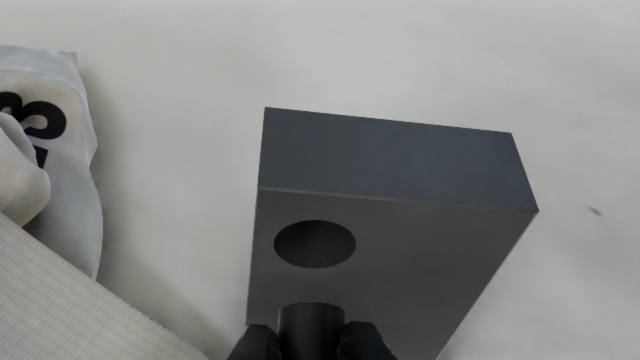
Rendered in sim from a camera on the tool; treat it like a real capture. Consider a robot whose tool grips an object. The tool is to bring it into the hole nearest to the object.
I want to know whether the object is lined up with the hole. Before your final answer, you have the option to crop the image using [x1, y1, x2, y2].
[210, 160, 410, 360]
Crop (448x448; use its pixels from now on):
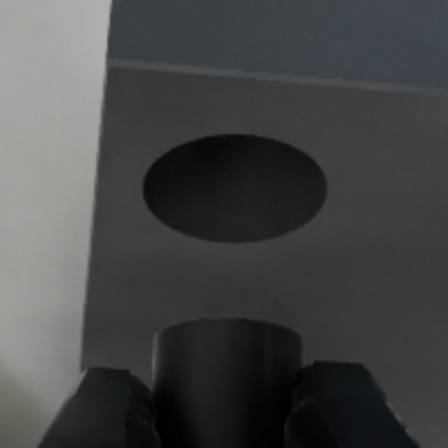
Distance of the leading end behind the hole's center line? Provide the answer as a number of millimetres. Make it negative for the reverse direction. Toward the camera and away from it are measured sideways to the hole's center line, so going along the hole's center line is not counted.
+3
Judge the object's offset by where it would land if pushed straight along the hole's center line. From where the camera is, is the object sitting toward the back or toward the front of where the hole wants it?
back
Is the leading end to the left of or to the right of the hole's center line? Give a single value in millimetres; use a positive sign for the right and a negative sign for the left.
-1
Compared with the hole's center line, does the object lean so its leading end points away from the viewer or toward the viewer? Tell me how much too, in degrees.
toward, 14°
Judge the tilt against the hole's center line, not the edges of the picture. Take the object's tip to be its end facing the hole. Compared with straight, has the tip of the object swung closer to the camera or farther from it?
closer
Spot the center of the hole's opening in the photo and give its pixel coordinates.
(235, 191)
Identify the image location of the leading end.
(228, 338)
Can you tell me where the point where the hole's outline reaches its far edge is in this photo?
(234, 243)
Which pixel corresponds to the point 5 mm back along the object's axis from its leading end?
(227, 390)
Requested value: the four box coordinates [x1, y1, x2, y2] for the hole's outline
[142, 134, 326, 243]
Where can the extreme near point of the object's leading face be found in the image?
(228, 316)
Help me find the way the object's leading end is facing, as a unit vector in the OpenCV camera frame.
[0.01, -0.88, 0.48]
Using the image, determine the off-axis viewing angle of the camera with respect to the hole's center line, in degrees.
54°
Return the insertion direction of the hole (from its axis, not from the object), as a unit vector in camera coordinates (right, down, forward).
[-0.01, -0.74, 0.68]
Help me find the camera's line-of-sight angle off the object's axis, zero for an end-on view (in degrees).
75°
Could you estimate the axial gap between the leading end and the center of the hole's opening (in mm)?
15 mm
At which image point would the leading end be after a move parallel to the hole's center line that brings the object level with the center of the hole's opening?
(229, 206)
